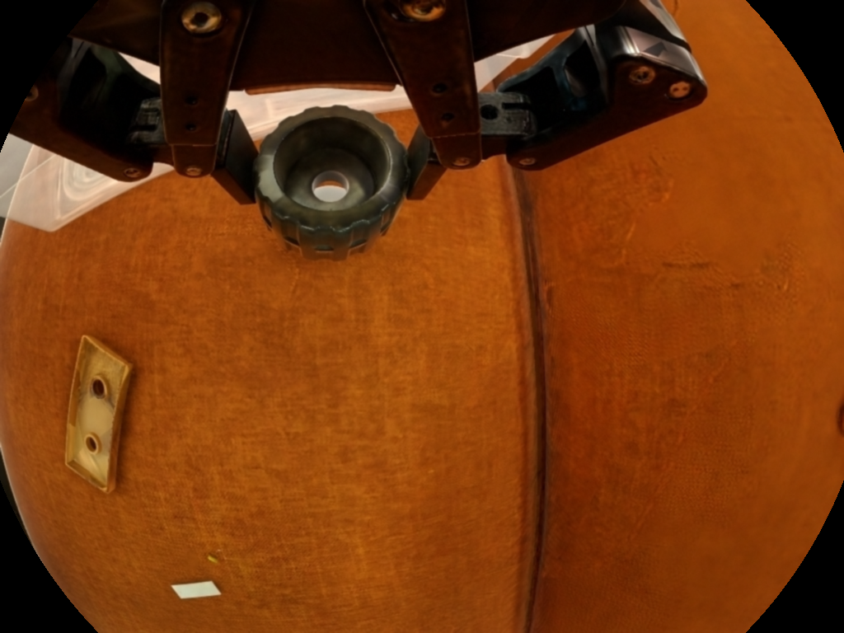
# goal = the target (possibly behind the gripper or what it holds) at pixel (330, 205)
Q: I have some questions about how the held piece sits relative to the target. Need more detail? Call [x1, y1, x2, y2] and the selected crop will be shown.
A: [260, 120, 440, 300]
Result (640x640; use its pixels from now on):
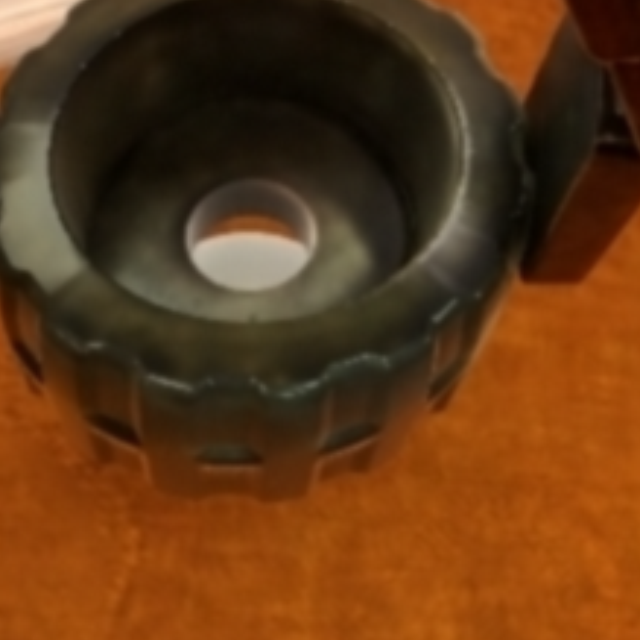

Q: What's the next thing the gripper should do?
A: Move the held piece 2 mm to the near side. Then push it straight on.
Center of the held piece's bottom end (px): (248, 271)
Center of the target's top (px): (249, 305)
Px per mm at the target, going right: 7.8
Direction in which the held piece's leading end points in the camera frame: [-0.29, 0.10, 0.95]

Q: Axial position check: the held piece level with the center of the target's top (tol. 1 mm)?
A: No
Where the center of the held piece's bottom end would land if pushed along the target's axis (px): (247, 289)
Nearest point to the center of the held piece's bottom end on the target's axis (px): (251, 288)
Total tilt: 1 deg
